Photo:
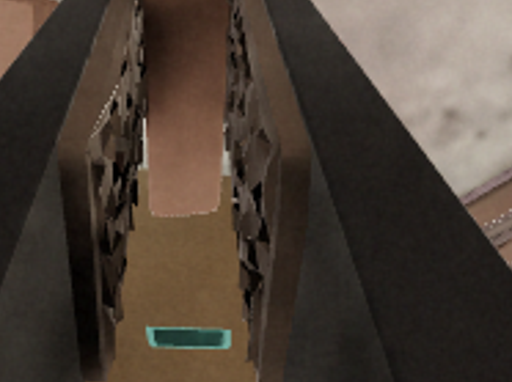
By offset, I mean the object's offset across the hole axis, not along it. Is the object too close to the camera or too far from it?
Too far
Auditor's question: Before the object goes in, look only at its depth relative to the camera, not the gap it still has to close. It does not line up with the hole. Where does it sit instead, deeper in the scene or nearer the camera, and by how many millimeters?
Deeper in the scene, 2 mm
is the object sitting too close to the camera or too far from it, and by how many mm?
too far from the camera, 2 mm
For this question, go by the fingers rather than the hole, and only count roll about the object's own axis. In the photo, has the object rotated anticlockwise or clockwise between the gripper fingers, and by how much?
It has rotated 9° anticlockwise between the fingers.
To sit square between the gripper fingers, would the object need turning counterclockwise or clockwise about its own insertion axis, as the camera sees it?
Clockwise
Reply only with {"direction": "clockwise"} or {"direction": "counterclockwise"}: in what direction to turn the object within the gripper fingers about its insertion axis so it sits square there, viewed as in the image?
{"direction": "clockwise"}
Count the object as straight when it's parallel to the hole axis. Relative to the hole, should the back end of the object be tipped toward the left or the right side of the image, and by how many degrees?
Toward the right side, 9 degrees
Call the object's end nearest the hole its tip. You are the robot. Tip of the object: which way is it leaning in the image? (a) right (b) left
a
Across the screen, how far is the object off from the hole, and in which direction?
7 mm to the left
